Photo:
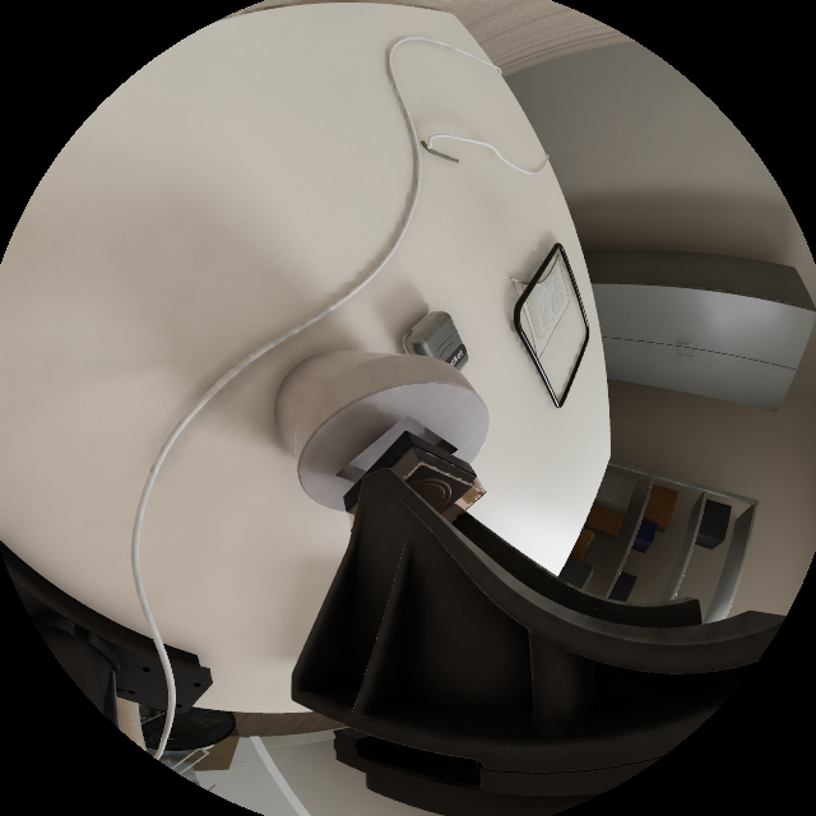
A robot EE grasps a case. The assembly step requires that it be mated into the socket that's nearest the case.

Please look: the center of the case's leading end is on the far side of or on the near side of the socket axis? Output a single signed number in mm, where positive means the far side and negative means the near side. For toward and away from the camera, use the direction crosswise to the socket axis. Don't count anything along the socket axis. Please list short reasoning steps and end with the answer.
Leading end at (408, 480), socket at (400, 462)
Gap along the axis ≈ 11.2 mm
Pushed straight in, it lands at (400, 460)
Its miss has a component of 2.1 px to the near side
Scale that way ≈ 1.2 px/mm
Offset = 2.1 / 1.2 = 1.8 mm
=> -1.8
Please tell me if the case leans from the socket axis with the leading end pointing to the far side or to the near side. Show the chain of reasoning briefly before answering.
Leading end at (408, 480)
10 mm back along its center line: (415, 497)
If it were straight, that would be at (416, 499)
The difference has a component of 1.6 px to the near side
At about 1.03 px/mm, that's 1.6 / 1.03 = 1.6 mm
Its back end leans asin(1.6 / 10) = 9° that way, so its leading end points to the far side
=> far side
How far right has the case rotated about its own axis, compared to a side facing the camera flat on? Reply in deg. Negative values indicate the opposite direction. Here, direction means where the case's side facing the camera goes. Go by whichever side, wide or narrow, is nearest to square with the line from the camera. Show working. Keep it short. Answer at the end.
Across its leading end, its midline runs from (379, 508) to (441, 447)
Square to the camera, that would run from (364, 497) to (452, 461)
So it's rolled about 33° left
=> -33
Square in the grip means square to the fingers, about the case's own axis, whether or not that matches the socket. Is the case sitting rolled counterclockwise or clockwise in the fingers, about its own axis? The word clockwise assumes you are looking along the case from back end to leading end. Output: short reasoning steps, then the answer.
Across its leading end, its midline runs from (379, 508) to (441, 447)
Square in the fingers, that would run from (375, 506) to (444, 450)
So it's rolled about 6° counterclockwise
=> counterclockwise
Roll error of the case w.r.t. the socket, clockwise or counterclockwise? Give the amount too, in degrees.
6 degrees counterclockwise
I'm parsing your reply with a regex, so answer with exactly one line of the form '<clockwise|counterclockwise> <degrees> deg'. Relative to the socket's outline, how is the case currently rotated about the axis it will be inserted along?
counterclockwise 6 deg
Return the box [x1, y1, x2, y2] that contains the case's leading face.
[341, 428, 469, 516]
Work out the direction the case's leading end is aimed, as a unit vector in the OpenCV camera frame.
[-0.30, -0.55, 0.78]
